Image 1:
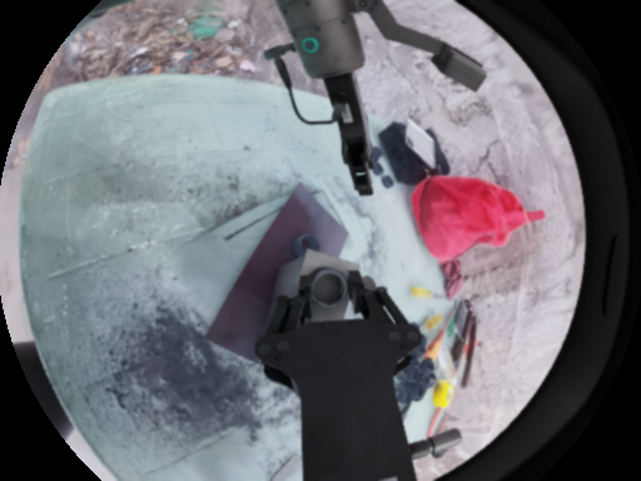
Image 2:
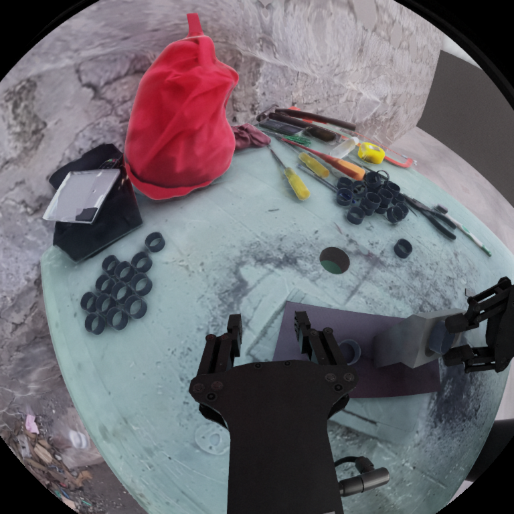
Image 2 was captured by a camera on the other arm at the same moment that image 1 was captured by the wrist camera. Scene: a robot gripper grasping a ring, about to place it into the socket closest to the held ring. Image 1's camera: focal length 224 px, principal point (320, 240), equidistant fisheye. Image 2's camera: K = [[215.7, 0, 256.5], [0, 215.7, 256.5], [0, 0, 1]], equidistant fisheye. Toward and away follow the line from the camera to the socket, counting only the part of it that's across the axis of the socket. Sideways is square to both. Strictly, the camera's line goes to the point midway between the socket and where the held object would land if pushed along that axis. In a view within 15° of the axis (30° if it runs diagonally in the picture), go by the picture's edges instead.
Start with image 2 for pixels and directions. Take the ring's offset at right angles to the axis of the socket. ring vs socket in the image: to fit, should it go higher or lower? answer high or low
low
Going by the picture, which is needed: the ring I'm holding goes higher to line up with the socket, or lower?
lower
